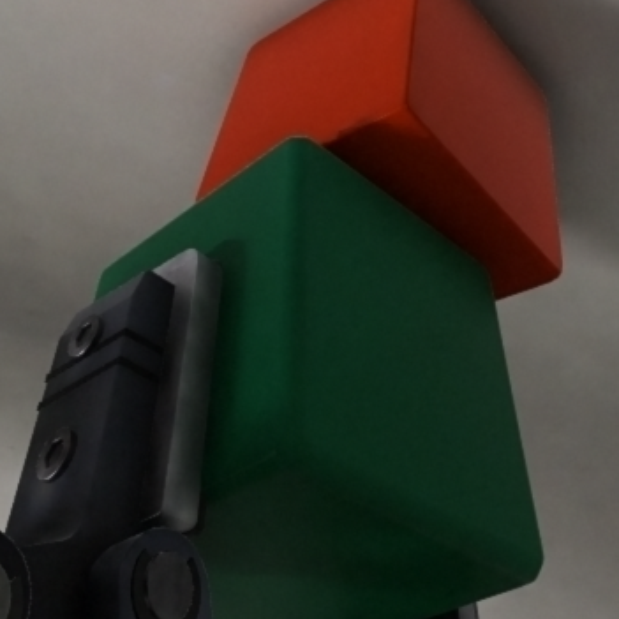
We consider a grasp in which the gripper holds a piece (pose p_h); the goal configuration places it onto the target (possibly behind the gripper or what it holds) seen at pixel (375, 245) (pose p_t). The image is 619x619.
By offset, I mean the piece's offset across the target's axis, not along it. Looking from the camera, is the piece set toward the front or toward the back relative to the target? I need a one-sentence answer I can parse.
It is set toward the back.
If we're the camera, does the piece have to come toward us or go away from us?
toward us
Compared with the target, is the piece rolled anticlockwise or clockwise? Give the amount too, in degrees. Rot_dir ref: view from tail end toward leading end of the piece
anticlockwise, 4°
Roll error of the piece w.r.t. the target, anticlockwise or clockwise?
anticlockwise
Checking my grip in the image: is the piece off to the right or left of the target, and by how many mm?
Left, 14 mm
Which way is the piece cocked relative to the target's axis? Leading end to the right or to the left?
left
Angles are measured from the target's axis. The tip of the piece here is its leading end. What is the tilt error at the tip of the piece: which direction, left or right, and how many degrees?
Left, 8°
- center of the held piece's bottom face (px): x=296, y=267
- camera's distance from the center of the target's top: 15.2 cm
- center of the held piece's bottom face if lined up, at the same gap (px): x=373, y=269
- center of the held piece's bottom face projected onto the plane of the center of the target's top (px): x=300, y=244
